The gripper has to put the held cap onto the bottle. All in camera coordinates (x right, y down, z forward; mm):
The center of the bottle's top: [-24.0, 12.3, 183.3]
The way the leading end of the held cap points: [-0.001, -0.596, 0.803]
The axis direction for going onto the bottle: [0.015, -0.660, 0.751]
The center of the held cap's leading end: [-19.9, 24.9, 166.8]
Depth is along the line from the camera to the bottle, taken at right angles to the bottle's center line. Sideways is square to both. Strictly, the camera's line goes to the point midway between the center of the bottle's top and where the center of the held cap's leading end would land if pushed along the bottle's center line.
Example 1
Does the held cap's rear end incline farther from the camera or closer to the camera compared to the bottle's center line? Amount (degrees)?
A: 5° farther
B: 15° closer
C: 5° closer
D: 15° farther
C

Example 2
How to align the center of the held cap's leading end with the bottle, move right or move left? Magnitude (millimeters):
left, 4.0 mm

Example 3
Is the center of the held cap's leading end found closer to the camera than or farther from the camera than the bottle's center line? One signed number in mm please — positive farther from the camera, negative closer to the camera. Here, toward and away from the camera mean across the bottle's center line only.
-2.2
